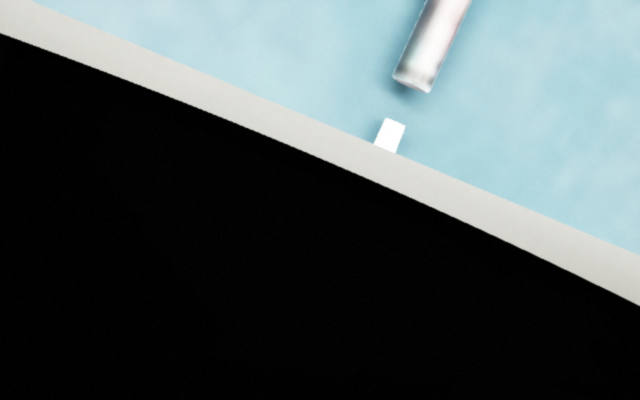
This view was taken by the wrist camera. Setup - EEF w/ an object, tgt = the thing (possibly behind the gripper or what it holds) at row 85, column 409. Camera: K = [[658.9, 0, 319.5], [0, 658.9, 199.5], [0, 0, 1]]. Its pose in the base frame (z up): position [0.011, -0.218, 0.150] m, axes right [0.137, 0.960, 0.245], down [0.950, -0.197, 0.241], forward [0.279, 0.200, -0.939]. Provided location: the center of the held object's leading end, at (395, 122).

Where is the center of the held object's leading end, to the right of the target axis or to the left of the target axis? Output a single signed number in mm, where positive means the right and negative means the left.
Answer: 1
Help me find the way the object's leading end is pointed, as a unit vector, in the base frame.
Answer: [-0.85, 0.53, -0.04]
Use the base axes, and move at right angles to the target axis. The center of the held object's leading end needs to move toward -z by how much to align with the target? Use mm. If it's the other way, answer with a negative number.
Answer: -2
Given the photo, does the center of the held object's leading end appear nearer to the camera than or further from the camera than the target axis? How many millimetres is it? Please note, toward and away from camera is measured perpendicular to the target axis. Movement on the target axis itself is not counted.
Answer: Unclear from this view: probably between 0 mm and 13 mm further. I'd look again from closer, or from another side.
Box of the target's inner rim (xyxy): [394, 78, 425, 92]
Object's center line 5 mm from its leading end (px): (388, 138)
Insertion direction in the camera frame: [0.41, -0.90, -0.12]
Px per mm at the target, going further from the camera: 0.3
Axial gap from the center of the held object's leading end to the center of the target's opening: 10 mm
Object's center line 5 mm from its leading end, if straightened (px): (387, 138)
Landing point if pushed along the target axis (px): (411, 87)
